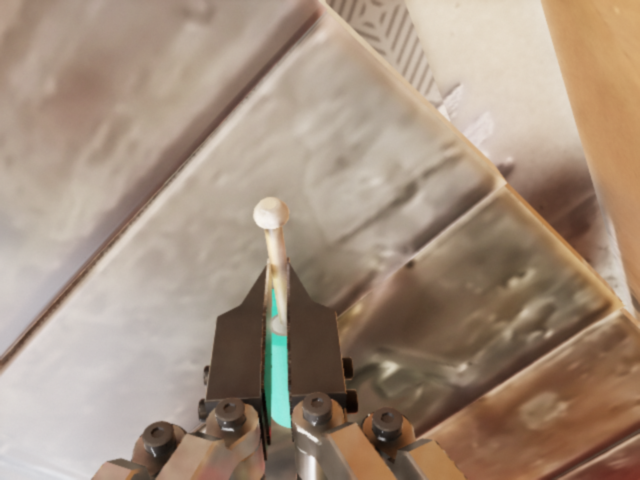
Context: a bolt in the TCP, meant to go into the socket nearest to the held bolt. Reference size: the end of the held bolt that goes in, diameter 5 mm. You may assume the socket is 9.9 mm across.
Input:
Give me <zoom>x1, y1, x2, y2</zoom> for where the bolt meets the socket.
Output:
<zoom>230, 240, 350, 360</zoom>
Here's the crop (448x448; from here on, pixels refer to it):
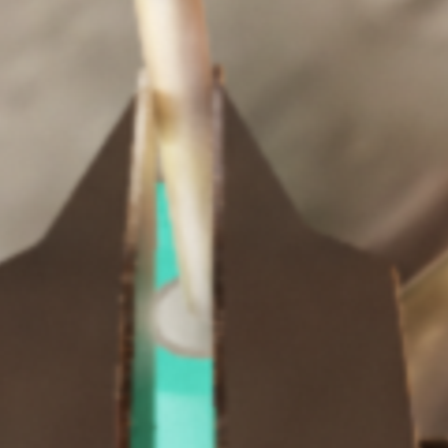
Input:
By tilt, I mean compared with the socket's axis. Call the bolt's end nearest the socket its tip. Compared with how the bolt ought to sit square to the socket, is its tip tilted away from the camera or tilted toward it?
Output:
Away from the camera
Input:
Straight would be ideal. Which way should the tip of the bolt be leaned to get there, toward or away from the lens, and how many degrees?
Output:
Toward the lens, 15°
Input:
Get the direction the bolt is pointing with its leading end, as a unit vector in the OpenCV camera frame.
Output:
[0.04, 0.66, 0.75]
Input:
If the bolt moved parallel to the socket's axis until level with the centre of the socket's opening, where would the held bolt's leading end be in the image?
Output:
x=213, y=311
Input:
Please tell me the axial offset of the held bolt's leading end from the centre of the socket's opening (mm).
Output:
1 mm
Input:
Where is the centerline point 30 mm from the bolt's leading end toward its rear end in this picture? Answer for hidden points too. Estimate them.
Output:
x=181, y=87
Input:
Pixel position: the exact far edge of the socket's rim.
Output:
x=205, y=276
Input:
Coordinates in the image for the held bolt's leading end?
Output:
x=212, y=301
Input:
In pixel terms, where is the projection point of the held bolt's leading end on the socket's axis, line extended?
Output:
x=209, y=301
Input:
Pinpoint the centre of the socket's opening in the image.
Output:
x=210, y=312
